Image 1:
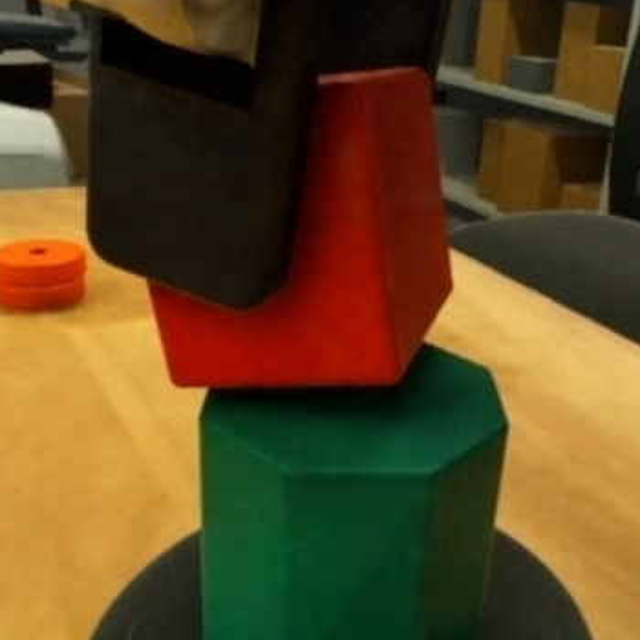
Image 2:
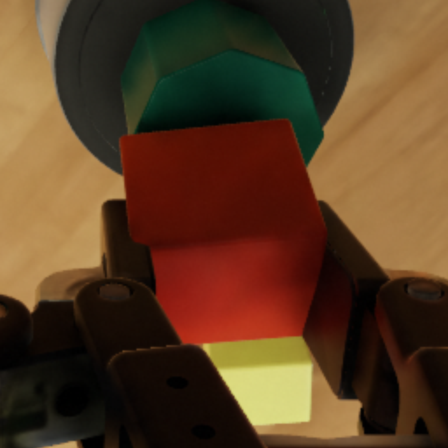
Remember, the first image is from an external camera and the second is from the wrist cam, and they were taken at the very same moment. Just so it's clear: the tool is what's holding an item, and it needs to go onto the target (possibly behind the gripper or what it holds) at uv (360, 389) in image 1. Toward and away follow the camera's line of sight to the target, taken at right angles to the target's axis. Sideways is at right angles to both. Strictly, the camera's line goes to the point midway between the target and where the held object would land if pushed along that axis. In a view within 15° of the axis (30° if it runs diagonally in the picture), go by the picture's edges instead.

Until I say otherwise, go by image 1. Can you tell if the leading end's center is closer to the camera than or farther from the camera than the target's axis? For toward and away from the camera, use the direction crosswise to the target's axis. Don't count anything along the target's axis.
farther
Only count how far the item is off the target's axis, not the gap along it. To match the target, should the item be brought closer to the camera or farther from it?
Closer
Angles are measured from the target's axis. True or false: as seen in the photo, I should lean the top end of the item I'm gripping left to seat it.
False
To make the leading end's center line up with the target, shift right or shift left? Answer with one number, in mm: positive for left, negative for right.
-4.4
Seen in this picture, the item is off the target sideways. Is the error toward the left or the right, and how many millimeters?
Toward the left, 4.4 mm
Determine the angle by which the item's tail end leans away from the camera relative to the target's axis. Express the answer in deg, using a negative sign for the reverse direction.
5
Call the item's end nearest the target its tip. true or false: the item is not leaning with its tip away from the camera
true
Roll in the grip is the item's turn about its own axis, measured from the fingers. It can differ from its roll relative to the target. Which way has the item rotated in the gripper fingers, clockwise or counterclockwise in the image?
Counterclockwise
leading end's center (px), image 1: (329, 336)
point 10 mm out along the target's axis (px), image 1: (364, 317)
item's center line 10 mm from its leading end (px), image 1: (316, 265)
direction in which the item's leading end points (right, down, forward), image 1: [0.09, 0.94, 0.33]
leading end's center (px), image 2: (204, 178)
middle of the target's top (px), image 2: (226, 140)
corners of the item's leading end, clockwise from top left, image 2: (118, 132), (289, 114), (283, 221), (129, 234)
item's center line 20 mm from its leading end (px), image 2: (218, 246)
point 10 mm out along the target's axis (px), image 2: (234, 162)
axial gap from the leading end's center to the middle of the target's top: 4.0 mm
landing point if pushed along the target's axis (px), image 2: (201, 169)
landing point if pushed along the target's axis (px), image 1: (327, 363)
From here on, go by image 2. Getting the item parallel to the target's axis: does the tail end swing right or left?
right
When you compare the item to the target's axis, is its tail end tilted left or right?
left
